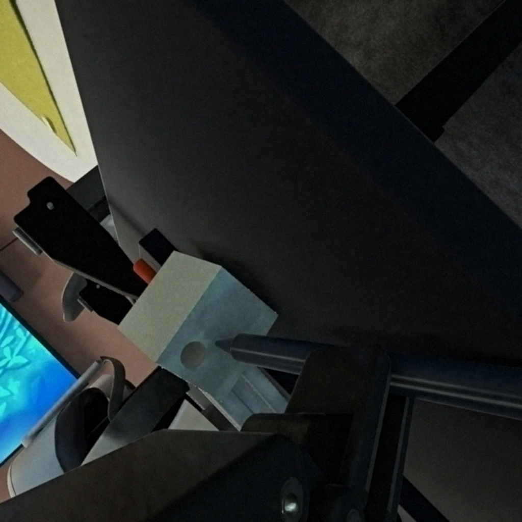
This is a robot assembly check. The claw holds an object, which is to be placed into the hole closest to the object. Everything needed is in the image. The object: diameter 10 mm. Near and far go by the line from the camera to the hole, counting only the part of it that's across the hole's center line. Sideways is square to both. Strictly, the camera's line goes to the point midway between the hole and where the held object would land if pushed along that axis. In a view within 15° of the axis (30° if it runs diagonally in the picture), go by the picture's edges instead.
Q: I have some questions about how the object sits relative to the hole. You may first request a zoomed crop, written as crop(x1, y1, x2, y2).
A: crop(140, 260, 300, 420)
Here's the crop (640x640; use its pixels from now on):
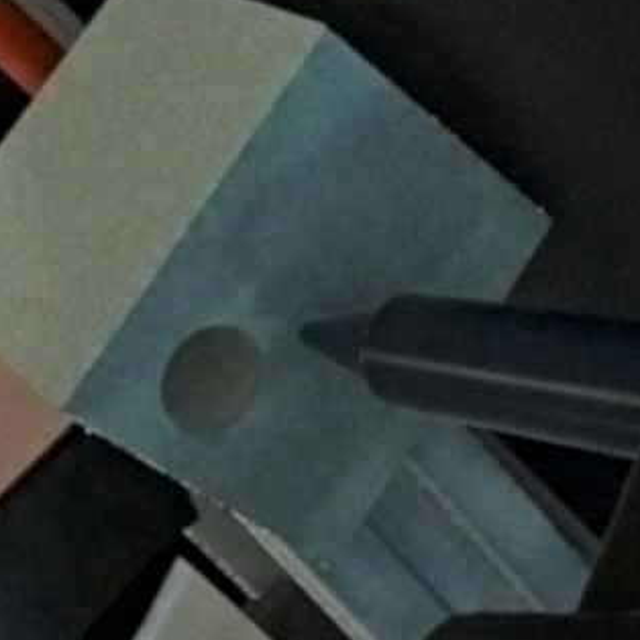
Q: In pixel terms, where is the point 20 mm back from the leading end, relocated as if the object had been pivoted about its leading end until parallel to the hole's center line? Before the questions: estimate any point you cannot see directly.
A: (424, 408)
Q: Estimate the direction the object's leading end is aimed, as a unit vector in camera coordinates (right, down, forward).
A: [-0.69, 0.04, 0.73]
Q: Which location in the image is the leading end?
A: (304, 333)
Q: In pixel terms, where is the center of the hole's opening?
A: (213, 379)
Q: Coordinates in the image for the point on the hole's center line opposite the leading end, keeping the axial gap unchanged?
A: (259, 413)
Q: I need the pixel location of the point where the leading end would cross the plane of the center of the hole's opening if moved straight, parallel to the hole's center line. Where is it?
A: (256, 303)
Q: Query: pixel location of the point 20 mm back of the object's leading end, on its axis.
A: (450, 357)
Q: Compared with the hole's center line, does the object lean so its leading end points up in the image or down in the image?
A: Down
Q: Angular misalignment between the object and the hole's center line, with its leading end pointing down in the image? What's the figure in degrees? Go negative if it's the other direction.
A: 13
